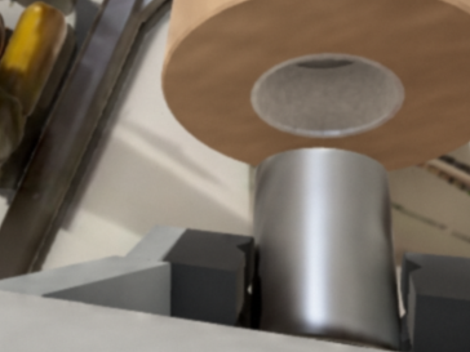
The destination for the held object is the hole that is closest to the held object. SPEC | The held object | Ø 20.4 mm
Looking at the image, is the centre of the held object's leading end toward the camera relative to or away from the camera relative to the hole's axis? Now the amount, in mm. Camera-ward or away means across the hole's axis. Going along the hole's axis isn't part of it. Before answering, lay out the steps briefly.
Leading end at [319, 174], hole at [324, 99]
Gap along the axis ≈ 17.0 mm
Pushed straight in, it lands at [318, 87]
Its miss has a component of 12.6 px toward the camera
Scale that way ≈ 3.32 px/mm
Offset = 12.6 / 3.32 = 3.8 mm
=> toward, 3.8 mm

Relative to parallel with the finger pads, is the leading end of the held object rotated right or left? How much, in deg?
left, 4°

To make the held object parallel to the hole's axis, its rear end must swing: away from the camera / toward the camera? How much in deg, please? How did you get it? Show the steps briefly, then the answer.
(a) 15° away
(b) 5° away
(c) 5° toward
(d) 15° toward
If it were straight, the held object would be seen about 62° from end-on
It's seen about 67° from end-on
Its rear end leans 67 - 62 = 5° away from the camera, so its leading end points toward the camera
=> c

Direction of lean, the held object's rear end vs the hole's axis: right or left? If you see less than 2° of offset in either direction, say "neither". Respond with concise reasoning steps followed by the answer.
Leading end at [319, 174]
20 mm back along its center line: [322, 303]
If it were straight, that would be at [320, 300]
The difference has a component of 1.7 px right
At about 7.48 px/mm, that's 1.7 / 7.48 = 0.2 mm
Its rear end leans asin(0.2 / 20) = 1° that way, so its leading end points left
=> neither

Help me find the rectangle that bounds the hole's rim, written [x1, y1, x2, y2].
[256, 57, 397, 135]

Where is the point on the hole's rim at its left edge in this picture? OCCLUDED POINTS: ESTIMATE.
[254, 100]

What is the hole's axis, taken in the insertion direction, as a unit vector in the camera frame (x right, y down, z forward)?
[0.17, -0.82, 0.54]
